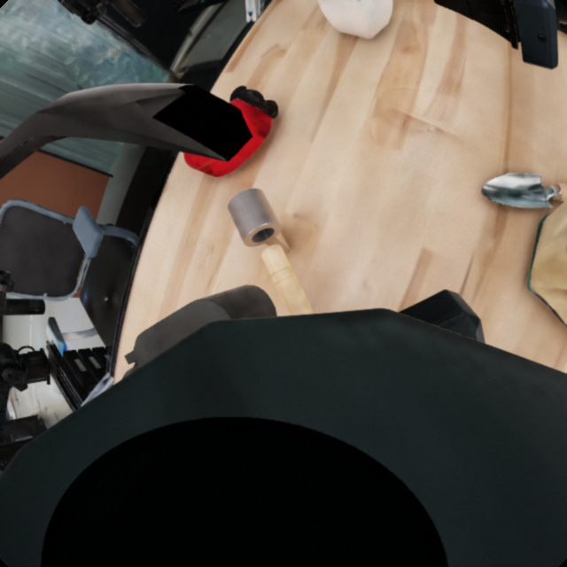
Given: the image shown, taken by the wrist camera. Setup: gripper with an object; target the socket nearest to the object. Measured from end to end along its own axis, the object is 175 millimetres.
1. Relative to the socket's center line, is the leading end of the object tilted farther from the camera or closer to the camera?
Closer

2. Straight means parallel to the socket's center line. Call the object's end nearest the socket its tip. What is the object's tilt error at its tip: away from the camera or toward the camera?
The tip is off by 11° toward the camera.

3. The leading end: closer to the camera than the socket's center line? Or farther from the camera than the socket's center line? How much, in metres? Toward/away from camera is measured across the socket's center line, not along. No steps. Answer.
0.0127 m farther

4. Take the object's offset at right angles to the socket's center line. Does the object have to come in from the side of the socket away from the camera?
Yes

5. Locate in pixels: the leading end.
(269, 247)

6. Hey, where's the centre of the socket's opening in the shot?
(263, 235)

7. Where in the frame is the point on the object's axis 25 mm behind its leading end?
(283, 276)

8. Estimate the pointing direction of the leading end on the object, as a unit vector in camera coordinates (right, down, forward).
[-0.45, -0.89, 0.04]

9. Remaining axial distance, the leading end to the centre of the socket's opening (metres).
0.0052 m

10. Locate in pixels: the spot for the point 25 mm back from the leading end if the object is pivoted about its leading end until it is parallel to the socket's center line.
(283, 275)

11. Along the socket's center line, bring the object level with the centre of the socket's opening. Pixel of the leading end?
(266, 241)
